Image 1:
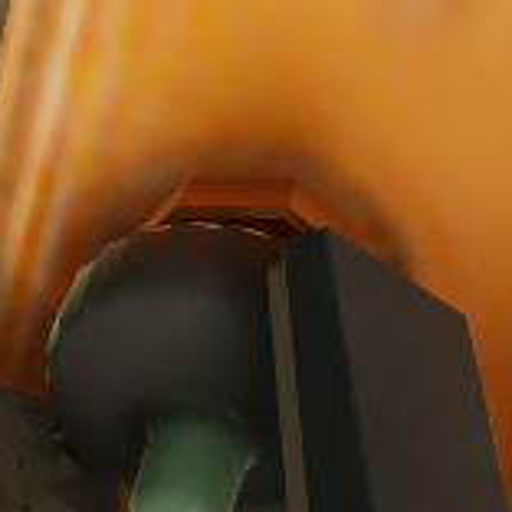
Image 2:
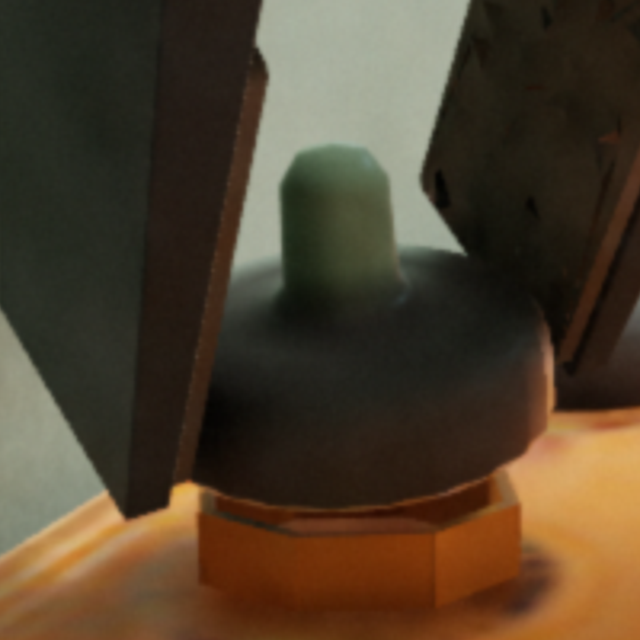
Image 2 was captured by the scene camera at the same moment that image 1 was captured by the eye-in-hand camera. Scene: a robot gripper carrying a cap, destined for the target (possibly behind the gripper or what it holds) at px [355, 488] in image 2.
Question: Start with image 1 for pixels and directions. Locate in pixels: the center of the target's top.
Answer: [241, 321]

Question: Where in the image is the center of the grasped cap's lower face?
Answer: [229, 350]

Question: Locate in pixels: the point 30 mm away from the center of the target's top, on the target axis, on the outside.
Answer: [186, 501]

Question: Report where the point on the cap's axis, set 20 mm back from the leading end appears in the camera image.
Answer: [182, 498]

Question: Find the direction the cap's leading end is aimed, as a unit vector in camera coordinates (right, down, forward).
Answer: [0.27, -0.67, 0.69]

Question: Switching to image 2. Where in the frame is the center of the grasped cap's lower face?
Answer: [351, 422]

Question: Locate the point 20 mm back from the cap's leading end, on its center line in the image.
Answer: [335, 204]

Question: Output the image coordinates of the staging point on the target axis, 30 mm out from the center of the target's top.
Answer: [351, 145]

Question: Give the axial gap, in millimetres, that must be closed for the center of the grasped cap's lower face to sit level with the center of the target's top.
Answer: 6 mm

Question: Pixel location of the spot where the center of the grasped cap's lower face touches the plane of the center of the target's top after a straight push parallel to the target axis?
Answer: [352, 488]

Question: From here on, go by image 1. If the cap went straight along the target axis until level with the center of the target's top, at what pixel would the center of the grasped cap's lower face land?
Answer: [238, 319]

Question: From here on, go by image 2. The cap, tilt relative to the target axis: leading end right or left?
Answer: Right

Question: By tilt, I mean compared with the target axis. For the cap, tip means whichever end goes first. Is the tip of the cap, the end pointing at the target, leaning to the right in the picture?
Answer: Yes

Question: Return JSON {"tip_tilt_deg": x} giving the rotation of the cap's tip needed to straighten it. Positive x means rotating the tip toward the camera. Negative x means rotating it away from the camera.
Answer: {"tip_tilt_deg": 11.0}

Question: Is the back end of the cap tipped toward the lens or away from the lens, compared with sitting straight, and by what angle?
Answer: Toward the lens, 11.0°

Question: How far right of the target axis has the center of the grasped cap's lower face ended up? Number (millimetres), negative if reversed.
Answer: 0

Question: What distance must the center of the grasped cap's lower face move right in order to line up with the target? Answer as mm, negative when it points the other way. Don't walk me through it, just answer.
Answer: 0

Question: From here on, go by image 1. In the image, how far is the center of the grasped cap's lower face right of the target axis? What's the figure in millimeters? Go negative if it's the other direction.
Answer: 0

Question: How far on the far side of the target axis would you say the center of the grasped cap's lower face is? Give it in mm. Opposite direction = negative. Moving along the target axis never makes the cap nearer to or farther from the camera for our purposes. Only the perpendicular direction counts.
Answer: 0
